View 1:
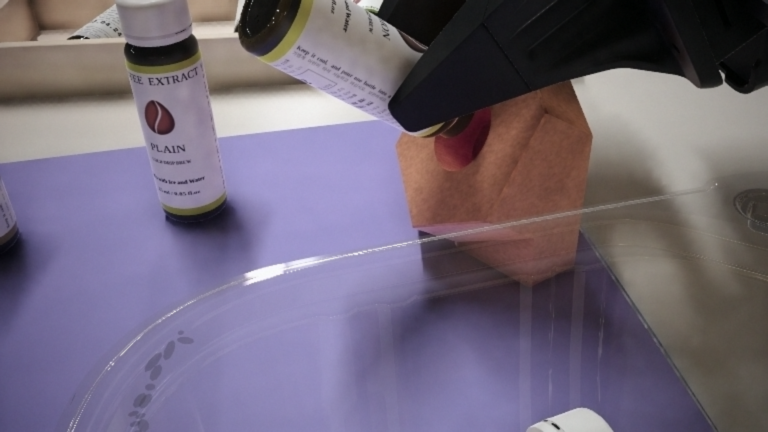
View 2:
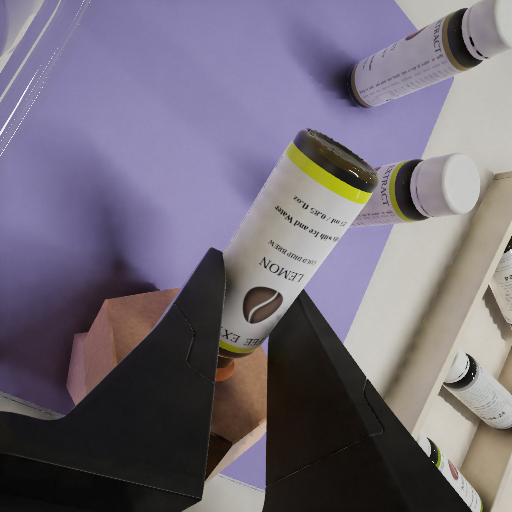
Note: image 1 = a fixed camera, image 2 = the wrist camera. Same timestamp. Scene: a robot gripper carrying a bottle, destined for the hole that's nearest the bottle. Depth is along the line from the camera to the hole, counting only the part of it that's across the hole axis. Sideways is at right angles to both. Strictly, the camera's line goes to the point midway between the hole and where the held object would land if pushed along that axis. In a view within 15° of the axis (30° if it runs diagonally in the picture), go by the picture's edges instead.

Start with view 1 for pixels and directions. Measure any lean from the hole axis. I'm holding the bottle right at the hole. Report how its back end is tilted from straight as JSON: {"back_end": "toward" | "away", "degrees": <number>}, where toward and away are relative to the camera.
{"back_end": "toward", "degrees": 3.3}
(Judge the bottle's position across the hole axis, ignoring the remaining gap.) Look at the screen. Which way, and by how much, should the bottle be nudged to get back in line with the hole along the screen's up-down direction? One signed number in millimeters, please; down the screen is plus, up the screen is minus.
+4.5 mm
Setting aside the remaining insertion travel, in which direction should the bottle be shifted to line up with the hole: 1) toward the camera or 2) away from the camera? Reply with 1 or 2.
2
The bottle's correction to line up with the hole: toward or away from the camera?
Away
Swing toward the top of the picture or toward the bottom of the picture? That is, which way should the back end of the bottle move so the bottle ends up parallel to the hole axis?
Down
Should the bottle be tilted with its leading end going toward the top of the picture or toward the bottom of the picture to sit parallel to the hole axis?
Up
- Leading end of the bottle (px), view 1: (455, 112)
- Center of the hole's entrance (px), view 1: (461, 131)
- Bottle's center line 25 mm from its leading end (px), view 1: (395, 79)
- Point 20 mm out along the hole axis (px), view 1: (411, 109)
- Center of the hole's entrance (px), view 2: (200, 350)
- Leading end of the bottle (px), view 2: (210, 347)
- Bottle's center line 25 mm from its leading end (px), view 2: (250, 288)
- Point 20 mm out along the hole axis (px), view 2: (231, 304)
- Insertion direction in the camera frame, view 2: [-0.51, 0.79, 0.34]
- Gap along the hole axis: 5.9 mm
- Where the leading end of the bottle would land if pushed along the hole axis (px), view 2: (201, 361)
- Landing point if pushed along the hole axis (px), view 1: (470, 119)
